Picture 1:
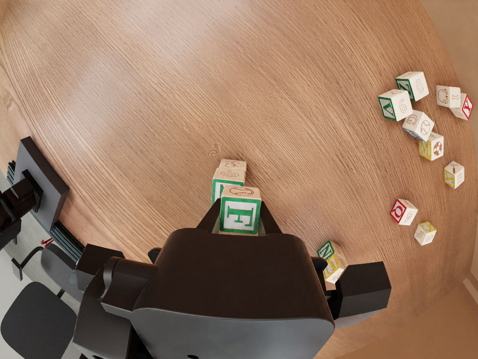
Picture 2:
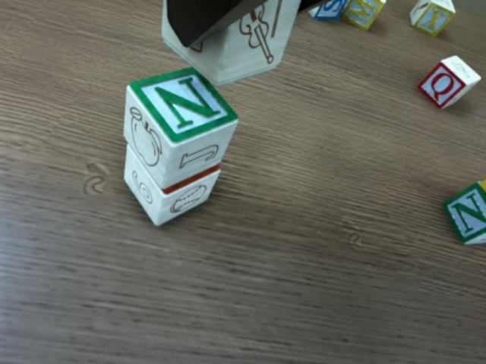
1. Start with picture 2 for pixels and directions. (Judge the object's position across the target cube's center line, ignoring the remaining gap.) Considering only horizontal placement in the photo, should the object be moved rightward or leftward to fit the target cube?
It should be moved leftward.
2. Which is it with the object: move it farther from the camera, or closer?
Move it closer to the camera, 11 mm.
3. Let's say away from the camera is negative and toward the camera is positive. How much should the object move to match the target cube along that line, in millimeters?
+11 mm
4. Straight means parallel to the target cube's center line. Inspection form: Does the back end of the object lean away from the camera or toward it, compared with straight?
The back end leans 7° away from the camera.
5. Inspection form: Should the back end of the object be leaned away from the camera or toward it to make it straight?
The back end should be leaned 7° toward the camera.
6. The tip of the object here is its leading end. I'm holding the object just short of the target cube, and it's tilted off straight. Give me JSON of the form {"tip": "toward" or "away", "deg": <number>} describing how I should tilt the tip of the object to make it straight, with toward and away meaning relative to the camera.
{"tip": "away", "deg": 7}
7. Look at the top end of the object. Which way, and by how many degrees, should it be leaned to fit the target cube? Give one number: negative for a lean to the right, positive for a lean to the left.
-6°
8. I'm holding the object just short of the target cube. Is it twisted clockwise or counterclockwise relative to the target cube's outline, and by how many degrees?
Counterclockwise, 2 degrees.
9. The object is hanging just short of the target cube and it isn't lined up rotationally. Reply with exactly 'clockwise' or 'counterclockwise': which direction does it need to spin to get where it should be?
clockwise
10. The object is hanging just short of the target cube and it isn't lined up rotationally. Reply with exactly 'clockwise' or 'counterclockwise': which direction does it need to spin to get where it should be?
clockwise
